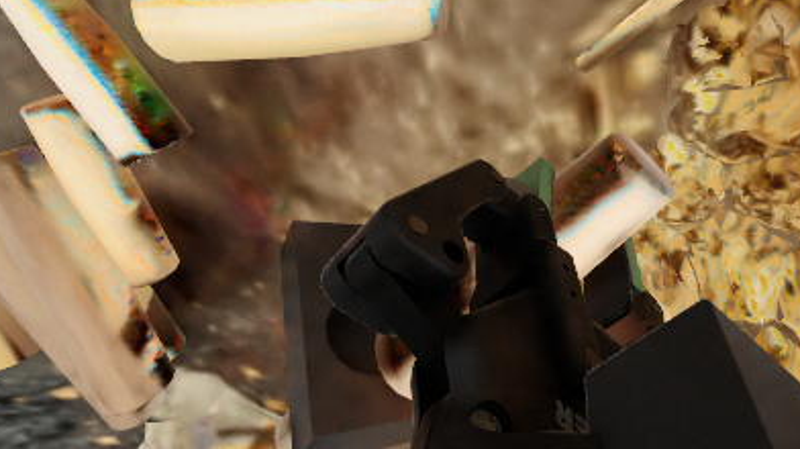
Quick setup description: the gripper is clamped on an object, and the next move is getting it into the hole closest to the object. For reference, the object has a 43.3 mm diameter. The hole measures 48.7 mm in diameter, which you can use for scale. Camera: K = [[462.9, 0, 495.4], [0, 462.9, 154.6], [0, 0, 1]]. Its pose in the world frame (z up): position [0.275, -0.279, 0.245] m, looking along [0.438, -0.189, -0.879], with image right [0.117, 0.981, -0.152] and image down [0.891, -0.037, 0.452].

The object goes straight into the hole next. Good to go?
No. Tilt the object's rear end 11° left and 7° toward the camera, pivoting on its leading end. Move the object 24 mm left and 6 mm away from the camera. Then slide it straight in.
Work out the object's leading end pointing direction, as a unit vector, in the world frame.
[0.67, -0.74, 0.09]
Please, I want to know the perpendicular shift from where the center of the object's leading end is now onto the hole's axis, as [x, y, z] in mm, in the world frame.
[-13.0, -18.2, -9.8]
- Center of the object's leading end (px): [410, 357]
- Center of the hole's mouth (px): [373, 330]
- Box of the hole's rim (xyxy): [326, 290, 417, 375]
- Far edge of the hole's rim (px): [396, 299]
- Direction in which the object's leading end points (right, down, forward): [-0.66, 0.66, 0.35]
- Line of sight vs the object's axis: 46°
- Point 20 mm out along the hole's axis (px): [387, 307]
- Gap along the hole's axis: 7 mm
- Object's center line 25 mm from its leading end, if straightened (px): [431, 329]
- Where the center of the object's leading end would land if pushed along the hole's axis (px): [405, 365]
